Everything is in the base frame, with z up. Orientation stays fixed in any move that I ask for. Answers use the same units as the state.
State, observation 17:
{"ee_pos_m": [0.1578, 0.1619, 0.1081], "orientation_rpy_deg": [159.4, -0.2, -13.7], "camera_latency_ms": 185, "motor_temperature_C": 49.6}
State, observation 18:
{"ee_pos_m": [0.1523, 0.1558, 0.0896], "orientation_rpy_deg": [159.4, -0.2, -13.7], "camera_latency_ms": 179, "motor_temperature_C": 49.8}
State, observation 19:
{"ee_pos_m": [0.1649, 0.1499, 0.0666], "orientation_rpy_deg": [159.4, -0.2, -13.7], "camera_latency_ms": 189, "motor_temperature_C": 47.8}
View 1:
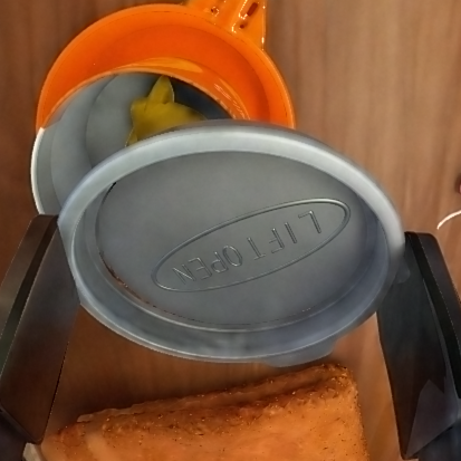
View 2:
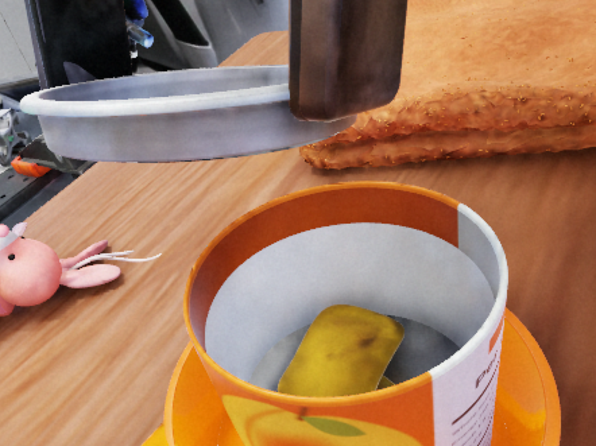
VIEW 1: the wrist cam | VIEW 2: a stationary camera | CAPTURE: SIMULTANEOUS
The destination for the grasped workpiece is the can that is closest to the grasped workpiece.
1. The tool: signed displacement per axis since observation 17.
[0.0071, -0.0120, -0.0415]
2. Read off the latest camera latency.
189 ms
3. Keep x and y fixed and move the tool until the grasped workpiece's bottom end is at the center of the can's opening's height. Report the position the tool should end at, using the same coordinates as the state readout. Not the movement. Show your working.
Now at [0.1649, 0.1499, 0.0666]
Move by [0.0000, 0.0000, -0.0301]
x: 0.1649 + 0.0000 = 0.1649
y: 0.1499 + 0.0000 = 0.1499
z: 0.0666 - 0.0301 = 0.0365
Answer: [0.1649, 0.1499, 0.0365]
